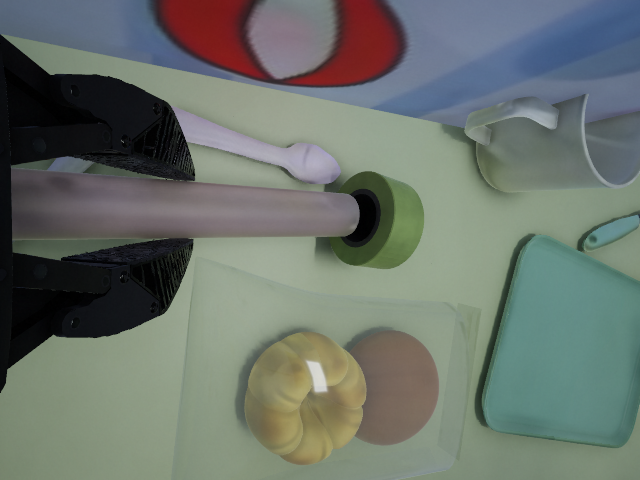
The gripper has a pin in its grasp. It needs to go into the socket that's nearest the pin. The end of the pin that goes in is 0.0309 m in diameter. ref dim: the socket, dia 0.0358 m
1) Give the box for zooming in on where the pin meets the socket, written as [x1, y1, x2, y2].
[170, 130, 400, 360]
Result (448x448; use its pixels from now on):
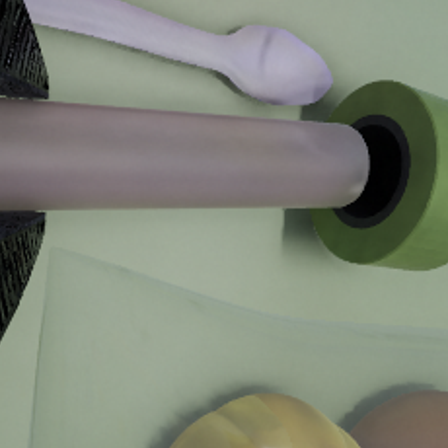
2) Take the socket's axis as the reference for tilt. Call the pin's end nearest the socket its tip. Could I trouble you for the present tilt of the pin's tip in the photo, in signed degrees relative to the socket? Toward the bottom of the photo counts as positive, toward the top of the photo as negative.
-9°
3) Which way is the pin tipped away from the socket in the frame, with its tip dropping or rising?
rising
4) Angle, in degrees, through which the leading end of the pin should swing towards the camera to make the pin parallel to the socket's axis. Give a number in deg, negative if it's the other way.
0
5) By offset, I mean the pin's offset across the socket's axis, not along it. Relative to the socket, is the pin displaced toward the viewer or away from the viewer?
Away from the viewer
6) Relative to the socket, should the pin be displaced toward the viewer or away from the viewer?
Toward the viewer
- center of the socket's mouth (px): (365, 171)
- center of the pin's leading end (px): (344, 165)
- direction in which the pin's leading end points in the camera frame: [0.81, -0.01, 0.59]
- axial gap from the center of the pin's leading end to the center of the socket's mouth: 8.4 mm
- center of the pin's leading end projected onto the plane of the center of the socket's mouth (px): (360, 169)
